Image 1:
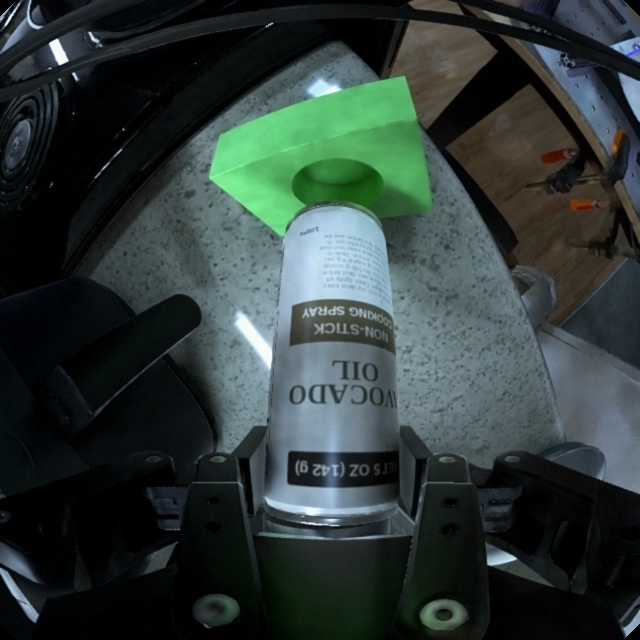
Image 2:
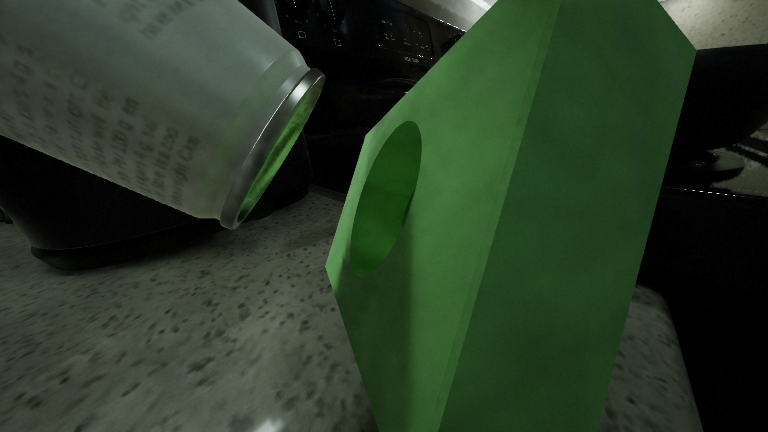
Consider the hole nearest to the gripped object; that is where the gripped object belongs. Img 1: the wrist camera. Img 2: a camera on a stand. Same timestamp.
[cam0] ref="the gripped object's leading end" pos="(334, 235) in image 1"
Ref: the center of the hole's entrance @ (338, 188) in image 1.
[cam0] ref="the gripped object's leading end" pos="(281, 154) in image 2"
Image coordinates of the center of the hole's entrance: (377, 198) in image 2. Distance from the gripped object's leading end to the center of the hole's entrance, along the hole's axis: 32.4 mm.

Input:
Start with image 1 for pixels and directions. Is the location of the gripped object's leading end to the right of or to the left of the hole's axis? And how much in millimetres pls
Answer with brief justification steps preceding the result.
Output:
Leading end at (334, 235), hole at (338, 188)
Gap along the axis ≈ 32.4 mm
Pushed straight in, it lands at (334, 185)
Its miss has a component of 3.9 px to the left
Scale that way ≈ 1.76 px/mm
Offset = 3.9 / 1.76 = 2.2 mm
So: 2.2 mm left
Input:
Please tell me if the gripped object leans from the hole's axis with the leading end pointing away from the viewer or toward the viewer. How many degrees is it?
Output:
13° away
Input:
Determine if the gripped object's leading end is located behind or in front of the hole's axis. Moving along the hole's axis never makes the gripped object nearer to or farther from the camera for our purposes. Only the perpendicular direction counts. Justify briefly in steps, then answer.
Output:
Image 1: leading end at (334, 235), hole at (338, 188)
Image 2: leading end at (281, 154), hole at (377, 198)
Let g be the gap along the axis, d the offset away from image 1's camera, and s the offset to the right in image 1
s ≈ -2.2 mm
In image 1 it looks 24.6 mm out along the axis: 0.81 g + 0.59 d = 24.6
In image 2 it looks -3.0 mm across the axis (down is positive): 0.97 d + 0.24 s = -3.0
Solving: g = 32.2 mm, d = -2.5 mm
So: In front
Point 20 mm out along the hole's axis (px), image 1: (338, 217)
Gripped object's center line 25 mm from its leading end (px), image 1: (334, 275)
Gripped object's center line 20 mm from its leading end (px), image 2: (208, 110)
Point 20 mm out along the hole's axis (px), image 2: (319, 178)
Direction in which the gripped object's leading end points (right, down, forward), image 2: [0.78, 0.47, 0.40]
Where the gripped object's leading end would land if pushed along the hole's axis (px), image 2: (379, 189)
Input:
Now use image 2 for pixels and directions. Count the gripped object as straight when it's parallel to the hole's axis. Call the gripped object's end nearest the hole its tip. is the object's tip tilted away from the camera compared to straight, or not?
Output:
yes
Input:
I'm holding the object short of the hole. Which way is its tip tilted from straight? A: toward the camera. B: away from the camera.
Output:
B
